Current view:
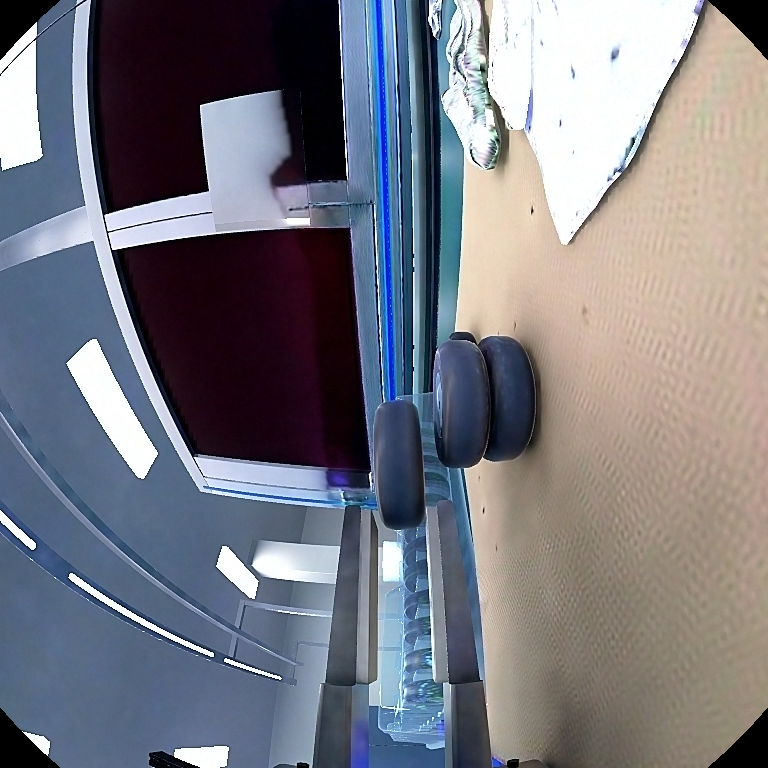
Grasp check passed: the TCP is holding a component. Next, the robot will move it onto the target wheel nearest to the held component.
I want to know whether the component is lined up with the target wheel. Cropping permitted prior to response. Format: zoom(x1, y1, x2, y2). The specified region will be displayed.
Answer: zoom(160, 300, 580, 720)
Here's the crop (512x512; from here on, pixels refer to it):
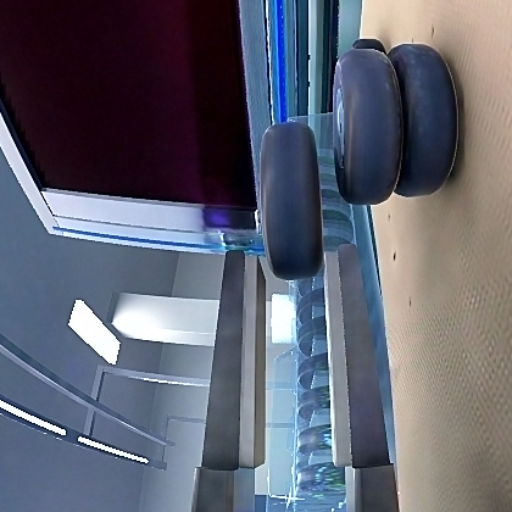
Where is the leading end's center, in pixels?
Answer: (319, 199)
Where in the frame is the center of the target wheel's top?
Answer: (337, 127)
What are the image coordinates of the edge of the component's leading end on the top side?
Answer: (314, 126)
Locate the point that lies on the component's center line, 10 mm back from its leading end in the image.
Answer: (283, 201)
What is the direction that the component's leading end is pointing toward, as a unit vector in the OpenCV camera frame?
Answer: [1.00, -0.07, -0.06]
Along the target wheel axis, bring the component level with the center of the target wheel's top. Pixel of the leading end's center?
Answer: (339, 198)
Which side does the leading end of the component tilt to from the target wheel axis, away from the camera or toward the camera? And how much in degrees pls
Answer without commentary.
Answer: toward, 1°
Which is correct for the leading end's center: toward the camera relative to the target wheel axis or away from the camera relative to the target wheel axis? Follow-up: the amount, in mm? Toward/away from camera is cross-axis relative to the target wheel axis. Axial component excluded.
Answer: Hard to tell from this view: probably between 3 mm toward and 8 mm away. A closer look or another angle would help.
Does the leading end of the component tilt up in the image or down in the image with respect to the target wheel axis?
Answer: up
